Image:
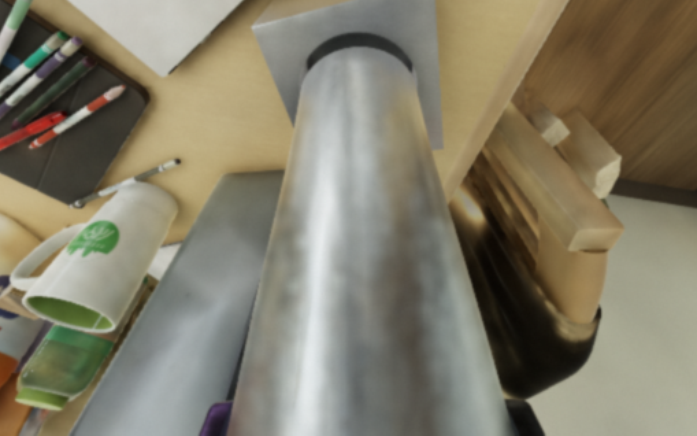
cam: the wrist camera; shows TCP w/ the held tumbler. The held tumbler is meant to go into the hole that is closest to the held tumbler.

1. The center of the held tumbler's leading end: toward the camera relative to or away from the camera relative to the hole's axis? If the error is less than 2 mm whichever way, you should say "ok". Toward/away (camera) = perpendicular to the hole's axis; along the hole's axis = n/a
ok
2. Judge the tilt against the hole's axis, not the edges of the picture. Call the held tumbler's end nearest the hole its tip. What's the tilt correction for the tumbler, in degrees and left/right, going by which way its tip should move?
3.5° right
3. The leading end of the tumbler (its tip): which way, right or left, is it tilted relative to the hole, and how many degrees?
Left, 3.5°
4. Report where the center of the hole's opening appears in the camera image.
(357, 91)
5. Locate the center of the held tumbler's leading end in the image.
(357, 99)
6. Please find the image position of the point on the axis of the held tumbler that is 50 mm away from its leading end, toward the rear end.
(358, 153)
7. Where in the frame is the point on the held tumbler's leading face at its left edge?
(301, 97)
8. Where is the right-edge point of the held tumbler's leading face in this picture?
(414, 100)
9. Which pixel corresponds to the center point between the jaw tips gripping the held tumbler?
(364, 386)
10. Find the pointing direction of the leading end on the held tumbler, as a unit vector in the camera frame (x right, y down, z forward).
[0.04, -0.73, 0.68]
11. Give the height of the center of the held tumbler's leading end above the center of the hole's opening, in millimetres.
10 mm
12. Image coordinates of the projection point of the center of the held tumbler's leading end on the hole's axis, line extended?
(356, 99)
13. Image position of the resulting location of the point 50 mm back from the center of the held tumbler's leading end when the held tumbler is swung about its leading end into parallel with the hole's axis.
(353, 147)
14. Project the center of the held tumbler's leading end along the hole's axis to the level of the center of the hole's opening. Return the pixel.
(358, 91)
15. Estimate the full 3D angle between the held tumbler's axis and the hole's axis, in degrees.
6.0°
